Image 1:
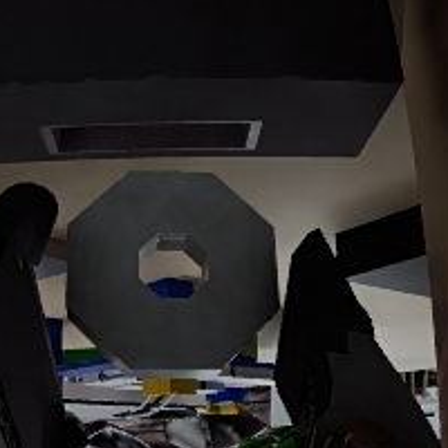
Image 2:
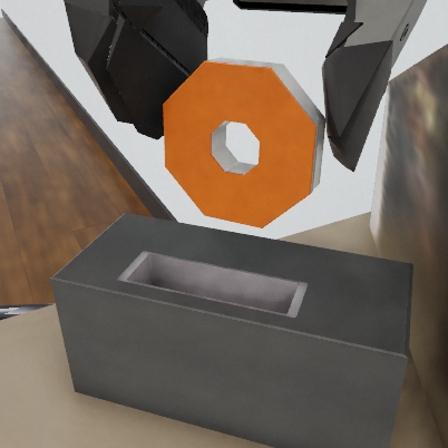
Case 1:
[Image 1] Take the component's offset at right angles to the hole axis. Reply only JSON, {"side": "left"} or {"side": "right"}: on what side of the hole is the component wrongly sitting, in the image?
{"side": "right"}

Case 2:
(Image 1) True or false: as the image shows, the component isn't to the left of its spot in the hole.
True

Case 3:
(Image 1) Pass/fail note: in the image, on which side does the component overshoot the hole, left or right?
Right

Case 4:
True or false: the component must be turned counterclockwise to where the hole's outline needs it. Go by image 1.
True

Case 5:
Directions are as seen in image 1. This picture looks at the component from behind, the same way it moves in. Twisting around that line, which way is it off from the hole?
Clockwise.

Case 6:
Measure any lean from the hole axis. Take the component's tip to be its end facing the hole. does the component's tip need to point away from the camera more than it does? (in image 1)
no

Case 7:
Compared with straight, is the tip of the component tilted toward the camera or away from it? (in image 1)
The tip is tilted 5.2° away from the camera.

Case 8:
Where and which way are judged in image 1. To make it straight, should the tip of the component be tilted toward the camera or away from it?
The tip should be tilted 5.2° toward the camera.

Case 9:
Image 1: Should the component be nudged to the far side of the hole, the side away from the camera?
Yes

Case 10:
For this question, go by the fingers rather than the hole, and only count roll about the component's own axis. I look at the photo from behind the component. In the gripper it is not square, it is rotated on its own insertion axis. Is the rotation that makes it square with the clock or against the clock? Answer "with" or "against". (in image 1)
against

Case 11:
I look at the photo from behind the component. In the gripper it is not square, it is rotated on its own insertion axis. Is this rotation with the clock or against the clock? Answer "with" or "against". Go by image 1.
with
